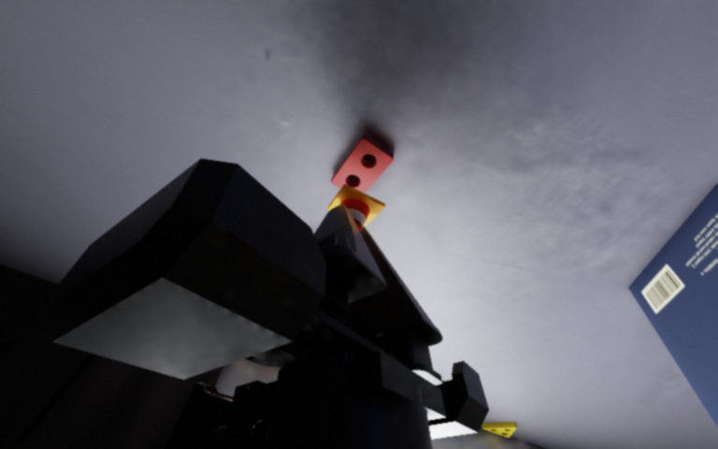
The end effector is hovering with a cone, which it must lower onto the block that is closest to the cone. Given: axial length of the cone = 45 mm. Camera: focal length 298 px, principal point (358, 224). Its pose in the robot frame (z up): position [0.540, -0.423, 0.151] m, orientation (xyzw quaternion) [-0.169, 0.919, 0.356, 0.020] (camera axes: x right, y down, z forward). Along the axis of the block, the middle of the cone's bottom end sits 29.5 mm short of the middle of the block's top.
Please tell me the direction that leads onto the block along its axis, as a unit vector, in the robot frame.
[0.00, 0.00, -1.00]
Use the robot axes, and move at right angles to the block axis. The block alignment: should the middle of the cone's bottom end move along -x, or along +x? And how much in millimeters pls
+x, 3.5 mm
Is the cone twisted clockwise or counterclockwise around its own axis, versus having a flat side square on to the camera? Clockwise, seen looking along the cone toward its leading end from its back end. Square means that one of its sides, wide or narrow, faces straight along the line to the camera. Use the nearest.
Clockwise
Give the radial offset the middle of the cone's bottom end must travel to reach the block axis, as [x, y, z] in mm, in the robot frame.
[3.5, -6.1, 0.0]
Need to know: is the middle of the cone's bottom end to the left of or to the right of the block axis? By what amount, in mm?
Right, 3.0 mm
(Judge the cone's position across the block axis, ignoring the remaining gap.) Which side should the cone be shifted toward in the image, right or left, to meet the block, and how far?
Left, 3.0 mm
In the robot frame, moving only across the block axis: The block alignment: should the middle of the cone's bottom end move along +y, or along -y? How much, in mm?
-y, 6.1 mm
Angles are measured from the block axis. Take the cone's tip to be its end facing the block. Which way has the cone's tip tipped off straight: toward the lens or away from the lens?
Toward the lens, by 13.8°.
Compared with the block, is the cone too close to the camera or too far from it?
Too far
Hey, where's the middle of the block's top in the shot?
(360, 171)
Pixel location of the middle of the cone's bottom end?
(355, 205)
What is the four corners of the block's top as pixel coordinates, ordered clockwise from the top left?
(361, 136), (394, 159), (359, 200), (330, 182)
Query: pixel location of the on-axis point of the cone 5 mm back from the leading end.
(354, 211)
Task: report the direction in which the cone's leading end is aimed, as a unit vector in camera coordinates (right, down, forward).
[0.21, -0.80, 0.57]
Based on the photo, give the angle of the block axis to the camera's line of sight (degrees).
32.0 degrees
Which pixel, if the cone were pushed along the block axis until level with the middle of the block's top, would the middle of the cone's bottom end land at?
(362, 180)
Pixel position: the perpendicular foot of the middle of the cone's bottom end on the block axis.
(353, 196)
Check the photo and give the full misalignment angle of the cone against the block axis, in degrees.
13.8 degrees
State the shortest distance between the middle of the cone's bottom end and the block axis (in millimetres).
7.0 mm
